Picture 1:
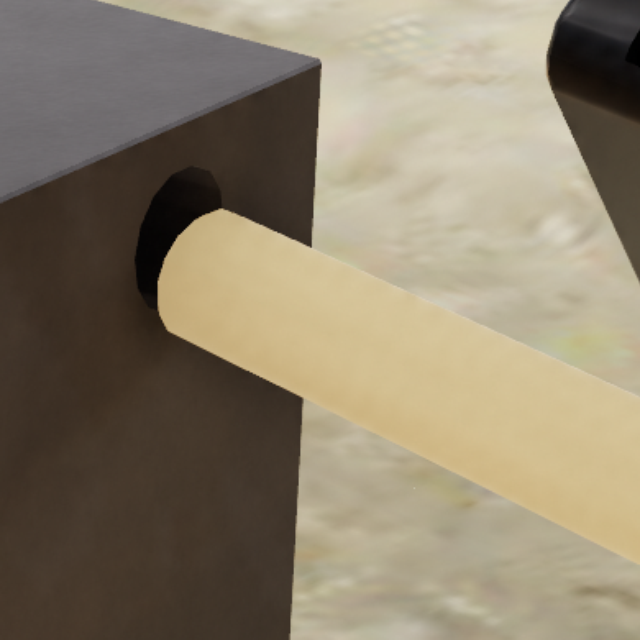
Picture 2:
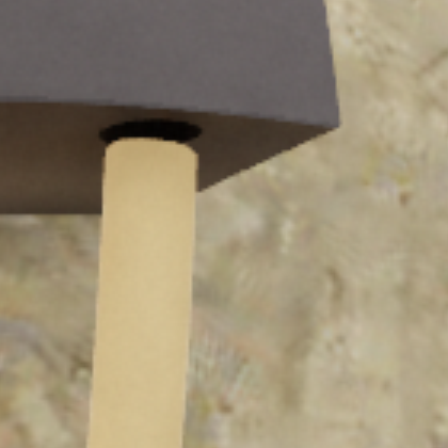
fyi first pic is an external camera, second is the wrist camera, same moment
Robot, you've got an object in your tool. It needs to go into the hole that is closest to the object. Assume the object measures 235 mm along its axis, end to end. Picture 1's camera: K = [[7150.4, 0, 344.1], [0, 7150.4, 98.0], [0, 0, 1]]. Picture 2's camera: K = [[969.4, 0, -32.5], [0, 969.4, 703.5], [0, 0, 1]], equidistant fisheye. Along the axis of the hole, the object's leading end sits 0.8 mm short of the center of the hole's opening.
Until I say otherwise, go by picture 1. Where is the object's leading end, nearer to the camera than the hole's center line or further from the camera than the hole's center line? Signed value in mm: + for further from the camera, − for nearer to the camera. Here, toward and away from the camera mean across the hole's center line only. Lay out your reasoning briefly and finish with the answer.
Picture 1: leading end at (192, 268), hole at (179, 238)
Picture 2: leading end at (150, 144), hole at (150, 133)
Let g be the gap along the axis, d the offset away from picture 1's camera, and s the offset downward in picture 1
s ≈ 2.5 mm
In picture 1 it looks 2.1 mm out along the axis: 0.85 g + 0.52 d = 2.1
In picture 2 it looks -0.1 mm across the axis (right is positive): 0.68 d - 0.73 s = -0.1
Solving: g = 0.9 mm, d = 2.5 mm
Answer: 2.5
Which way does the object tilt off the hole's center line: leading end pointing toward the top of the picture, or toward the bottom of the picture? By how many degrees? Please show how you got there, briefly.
Leading end at (192, 268)
30 mm back along its center line: (428, 371)
If it were straight, that would be at (438, 337)
The difference has a component of 35.3 px toward the bottom of the picture
At about 9.99 px/mm, that's 35.3 / 9.99 = 3.5 mm
Its rear end leans asin(3.5 / 30) = 7° that way, so its leading end points toward the top of the picture
Answer: up, 7°
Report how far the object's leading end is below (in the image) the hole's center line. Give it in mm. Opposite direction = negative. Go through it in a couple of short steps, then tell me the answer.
Leading end at (192, 268), hole at (179, 238)
Gap along the axis ≈ 0.8 mm
Pushed straight in, it lands at (185, 266)
Its miss has a component of 24.9 px toward the bottom of the picture
Scale that way ≈ 9.79 px/mm
Offset = 24.9 / 9.79 = 2.5 mm
Answer: 2.5
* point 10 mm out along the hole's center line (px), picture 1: (260, 261)
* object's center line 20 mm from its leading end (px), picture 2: (150, 269)
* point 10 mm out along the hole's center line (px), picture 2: (155, 195)
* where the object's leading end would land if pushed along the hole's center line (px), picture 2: (150, 139)
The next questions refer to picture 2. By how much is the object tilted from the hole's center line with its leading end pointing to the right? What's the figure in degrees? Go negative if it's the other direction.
5
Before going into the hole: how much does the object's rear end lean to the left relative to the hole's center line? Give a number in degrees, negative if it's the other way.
5
